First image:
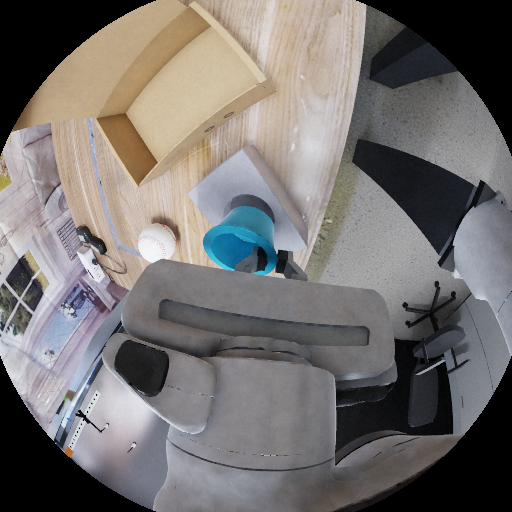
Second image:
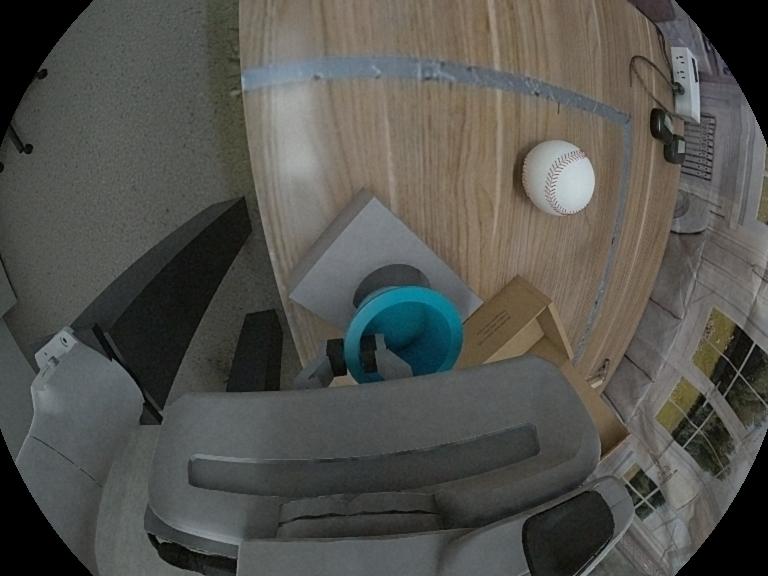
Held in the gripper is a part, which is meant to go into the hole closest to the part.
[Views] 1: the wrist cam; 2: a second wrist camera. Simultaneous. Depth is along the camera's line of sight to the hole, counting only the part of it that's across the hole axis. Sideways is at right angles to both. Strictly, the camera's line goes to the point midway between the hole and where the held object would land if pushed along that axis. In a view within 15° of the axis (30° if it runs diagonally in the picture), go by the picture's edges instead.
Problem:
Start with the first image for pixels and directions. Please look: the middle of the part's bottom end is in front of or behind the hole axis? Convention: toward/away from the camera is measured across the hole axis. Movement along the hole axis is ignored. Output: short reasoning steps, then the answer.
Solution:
The first image: leading end at (250, 225), hole at (248, 219)
The second image: leading end at (391, 321), hole at (393, 301)
Let g be the gap along the axis, d the offset away from the first image's camera, and s the offset to the right in the first image
s ≈ 5.6 mm
In the first image it looks 4.9 mm out along the axis: 0.53 g + 0.85 d - 0.02 s = 4.9
In the second image it looks 12.2 mm out along the axis: 0.58 g - 0.62 d - 0.53 s = 12.2
Solving: g = 19.5 mm, d = -6.2 mm
Answer: in front

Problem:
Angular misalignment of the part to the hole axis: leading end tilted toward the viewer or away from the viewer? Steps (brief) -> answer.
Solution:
Leading end at (250, 225)
30 mm back along its center line: (242, 245)
If it were straight, that would be at (241, 240)
The difference has a component of 4.9 px away from the viewer
At about 0.78 px/mm, that's 4.9 / 0.78 = 6.3 mm
Its back end leans asin(6.3 / 30) = 12° that way, so its leading end points toward the viewer
Answer: toward

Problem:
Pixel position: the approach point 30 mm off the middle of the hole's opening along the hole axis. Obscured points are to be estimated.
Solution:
(240, 231)

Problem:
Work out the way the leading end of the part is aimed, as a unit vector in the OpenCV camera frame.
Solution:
[0.25, -0.77, 0.59]

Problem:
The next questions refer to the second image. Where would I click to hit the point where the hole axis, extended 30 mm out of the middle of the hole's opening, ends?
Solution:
(404, 323)

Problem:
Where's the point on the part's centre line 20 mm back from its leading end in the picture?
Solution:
(397, 332)

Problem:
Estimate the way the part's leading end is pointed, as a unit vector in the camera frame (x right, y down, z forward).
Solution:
[-0.20, -0.26, 0.94]

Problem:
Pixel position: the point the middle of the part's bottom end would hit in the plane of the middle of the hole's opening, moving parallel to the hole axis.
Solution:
(384, 307)

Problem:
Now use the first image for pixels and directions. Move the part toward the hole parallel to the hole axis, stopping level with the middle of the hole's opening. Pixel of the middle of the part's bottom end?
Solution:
(254, 217)

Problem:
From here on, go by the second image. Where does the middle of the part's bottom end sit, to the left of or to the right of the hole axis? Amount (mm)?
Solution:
8.3 mm left

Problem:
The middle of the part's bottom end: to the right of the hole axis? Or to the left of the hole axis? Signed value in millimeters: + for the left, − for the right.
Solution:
8.3
